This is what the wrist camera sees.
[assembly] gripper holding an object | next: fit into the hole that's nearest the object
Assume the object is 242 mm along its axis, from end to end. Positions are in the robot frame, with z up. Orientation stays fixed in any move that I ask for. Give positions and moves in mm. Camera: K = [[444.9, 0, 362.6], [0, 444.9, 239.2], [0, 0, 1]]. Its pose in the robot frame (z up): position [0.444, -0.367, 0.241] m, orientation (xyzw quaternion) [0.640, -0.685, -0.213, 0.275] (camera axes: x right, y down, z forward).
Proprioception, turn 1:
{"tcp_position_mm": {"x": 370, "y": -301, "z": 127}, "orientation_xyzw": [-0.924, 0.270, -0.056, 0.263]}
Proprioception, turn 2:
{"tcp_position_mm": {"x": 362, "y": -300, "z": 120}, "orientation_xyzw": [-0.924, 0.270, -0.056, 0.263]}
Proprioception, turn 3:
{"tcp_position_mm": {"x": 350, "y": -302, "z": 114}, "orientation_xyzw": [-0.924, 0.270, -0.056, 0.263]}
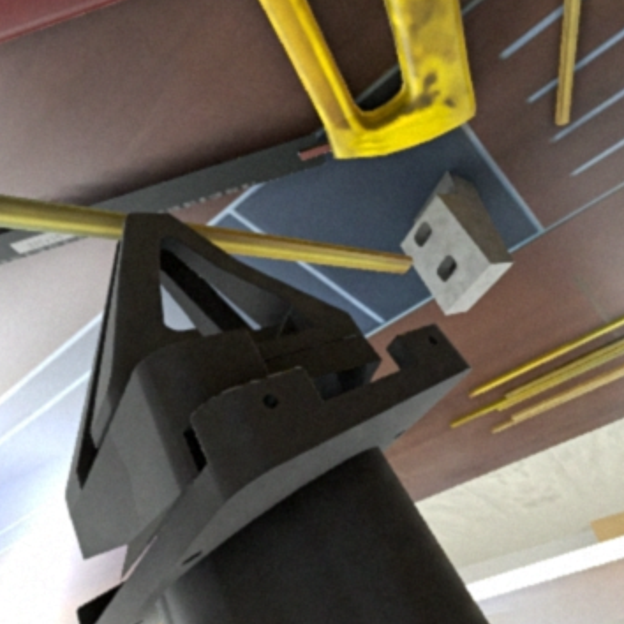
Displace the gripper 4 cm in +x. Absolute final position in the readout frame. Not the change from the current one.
{"x": 390, "y": -302, "z": 114}
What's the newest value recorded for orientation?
[-0.924, 0.270, -0.056, 0.263]
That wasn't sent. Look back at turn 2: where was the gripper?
{"x": 362, "y": -300, "z": 120}
